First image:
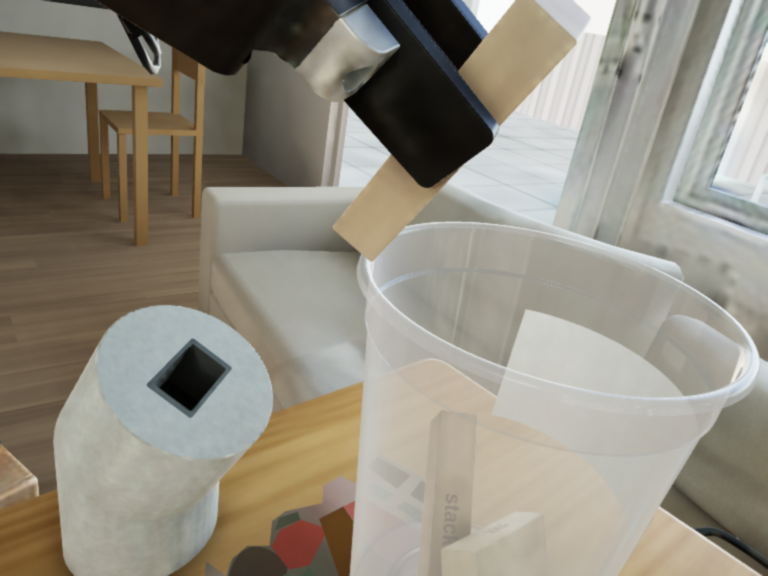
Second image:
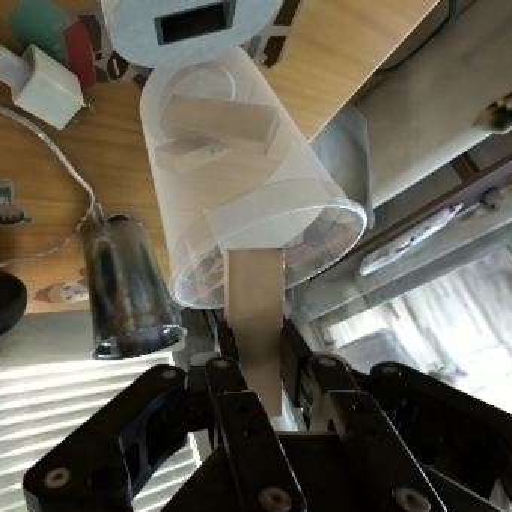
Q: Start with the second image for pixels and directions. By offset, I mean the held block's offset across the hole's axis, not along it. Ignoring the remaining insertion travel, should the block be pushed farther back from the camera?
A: No.
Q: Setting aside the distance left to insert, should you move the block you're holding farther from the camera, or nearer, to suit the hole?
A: Nearer
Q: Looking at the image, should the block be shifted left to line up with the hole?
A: Yes
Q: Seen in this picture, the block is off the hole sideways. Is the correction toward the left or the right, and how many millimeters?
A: Toward the left, 6.4 mm
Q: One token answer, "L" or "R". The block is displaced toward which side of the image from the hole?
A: R
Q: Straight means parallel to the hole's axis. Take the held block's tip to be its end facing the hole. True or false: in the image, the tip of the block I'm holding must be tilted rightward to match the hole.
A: False
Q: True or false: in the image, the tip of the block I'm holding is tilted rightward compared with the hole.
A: True
